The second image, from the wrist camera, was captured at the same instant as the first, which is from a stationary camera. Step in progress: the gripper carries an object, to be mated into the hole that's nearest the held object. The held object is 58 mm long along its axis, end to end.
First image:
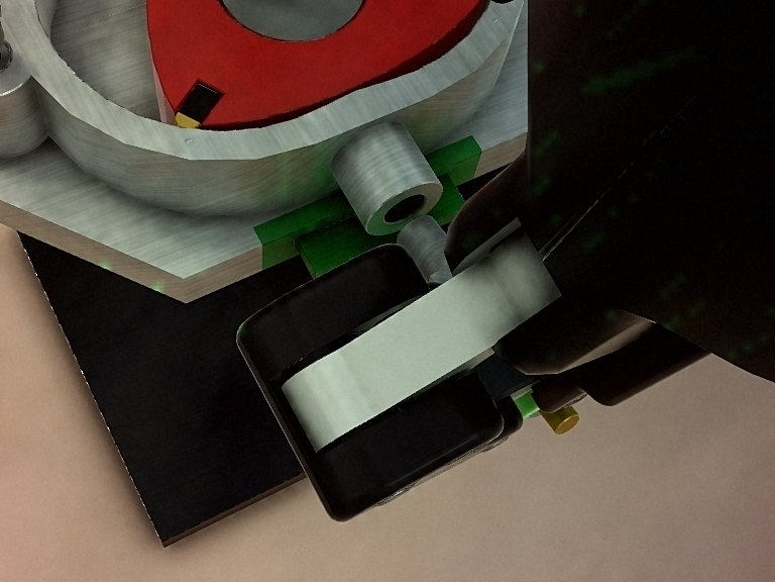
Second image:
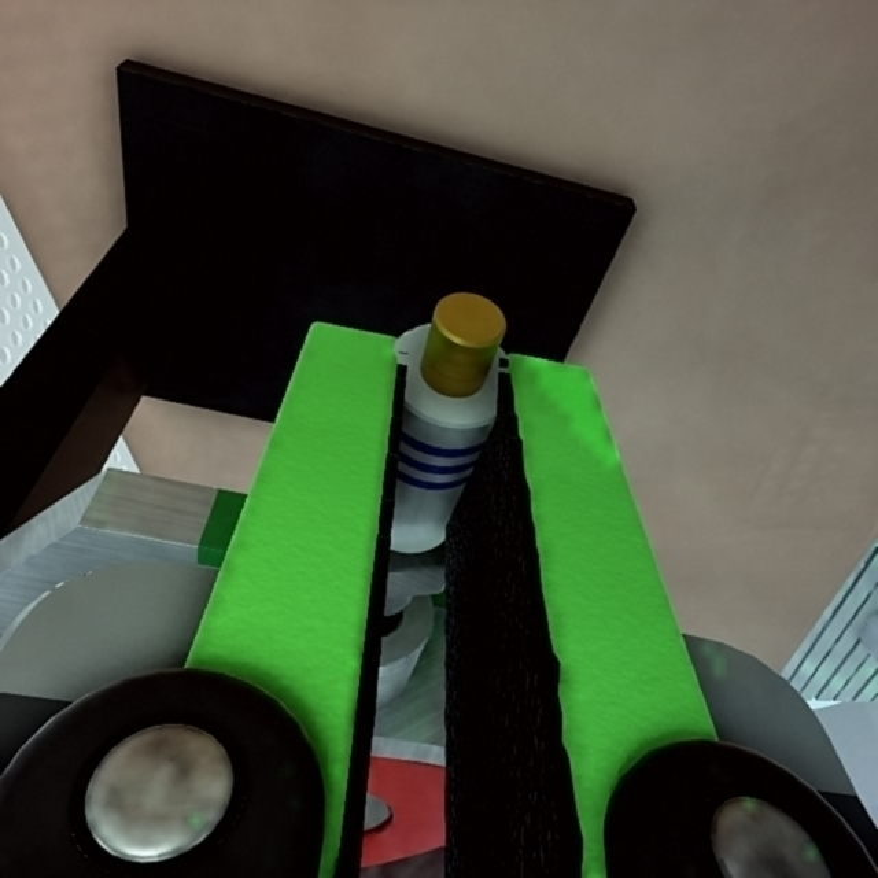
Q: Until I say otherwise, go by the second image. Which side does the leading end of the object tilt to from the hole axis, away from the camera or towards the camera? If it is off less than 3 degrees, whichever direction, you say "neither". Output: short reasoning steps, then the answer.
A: If it were straight, the object would be seen about 36° from end-on
It's seen about 23° from end-on
Its tail end leans 36 - 23 = 13° towards the camera, so its leading end points away from the camera
Answer: Away

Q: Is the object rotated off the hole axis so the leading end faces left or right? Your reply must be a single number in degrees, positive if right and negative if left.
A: 0

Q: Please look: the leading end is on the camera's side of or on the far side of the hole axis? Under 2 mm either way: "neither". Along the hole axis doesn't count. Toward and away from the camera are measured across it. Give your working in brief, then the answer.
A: The second image: leading end at (381, 584), hole at (371, 605)
The first image: leading end at (414, 230), hole at (404, 209)
Let g be the gap along the axis, d the offset away from the second image's camera, and s the offset to the right in the second image
s ≈ 0.4 mm
In the second image it looks 3.4 mm out along the axis: 0.56 g + 0.83 d = 3.4
In the first image it looks 5.2 mm out along the axis: 0.93 g + 0.31 d - 0.18 s = 5.2
Solving: g = 5.6 mm, d = 0.4 mm
Answer: neither

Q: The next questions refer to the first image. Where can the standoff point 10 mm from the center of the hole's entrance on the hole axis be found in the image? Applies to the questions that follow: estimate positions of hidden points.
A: (426, 245)

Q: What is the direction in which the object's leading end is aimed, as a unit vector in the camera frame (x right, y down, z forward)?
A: [-0.52, -0.70, 0.49]

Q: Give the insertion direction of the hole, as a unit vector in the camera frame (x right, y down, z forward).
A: [-0.47, -0.83, 0.31]

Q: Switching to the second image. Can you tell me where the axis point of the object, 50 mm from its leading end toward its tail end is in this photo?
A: (450, 378)

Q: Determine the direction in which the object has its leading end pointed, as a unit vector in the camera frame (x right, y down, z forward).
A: [-0.19, 0.55, 0.82]

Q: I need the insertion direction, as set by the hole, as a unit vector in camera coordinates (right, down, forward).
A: [-0.25, 0.71, 0.66]

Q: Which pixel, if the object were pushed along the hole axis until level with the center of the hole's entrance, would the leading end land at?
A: (374, 604)

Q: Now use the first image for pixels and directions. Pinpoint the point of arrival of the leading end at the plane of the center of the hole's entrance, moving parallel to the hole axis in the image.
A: (402, 210)
